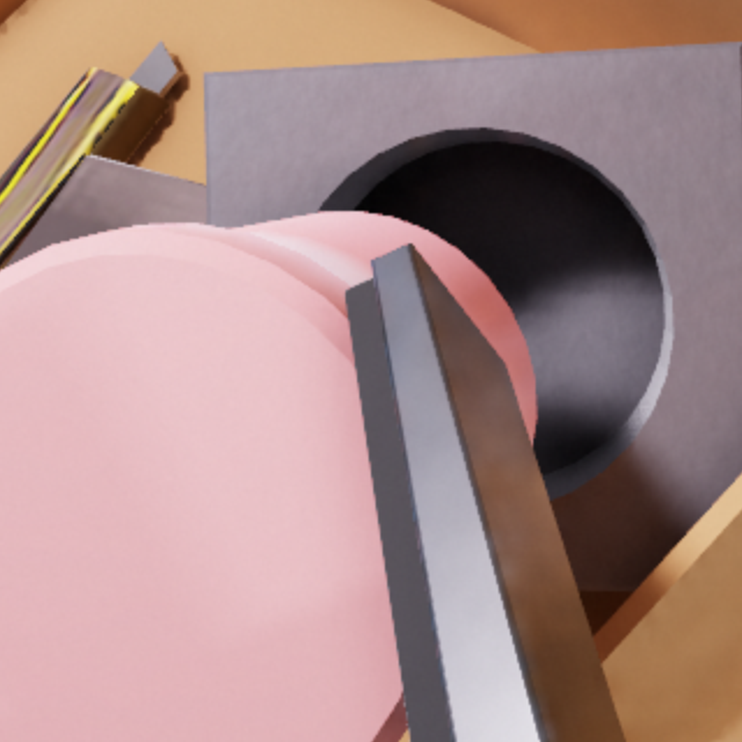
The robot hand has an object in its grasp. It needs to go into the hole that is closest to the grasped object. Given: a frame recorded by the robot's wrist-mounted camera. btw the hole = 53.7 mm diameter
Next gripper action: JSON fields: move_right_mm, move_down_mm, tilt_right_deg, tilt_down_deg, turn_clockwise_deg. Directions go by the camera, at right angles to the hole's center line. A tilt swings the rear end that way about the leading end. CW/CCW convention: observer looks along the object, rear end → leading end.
{"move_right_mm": 16.8, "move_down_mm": -10.7, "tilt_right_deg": 6, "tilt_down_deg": -5, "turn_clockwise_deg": 0}
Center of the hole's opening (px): x=473, y=319
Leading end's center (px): x=348, y=396
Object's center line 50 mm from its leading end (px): x=225, y=483
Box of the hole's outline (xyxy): [284, 127, 673, 512]
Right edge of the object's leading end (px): x=537, y=405
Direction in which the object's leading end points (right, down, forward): [0.33, -0.07, 0.94]
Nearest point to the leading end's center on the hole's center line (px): x=470, y=321
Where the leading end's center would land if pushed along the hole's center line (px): x=354, y=393
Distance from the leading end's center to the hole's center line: 20 mm
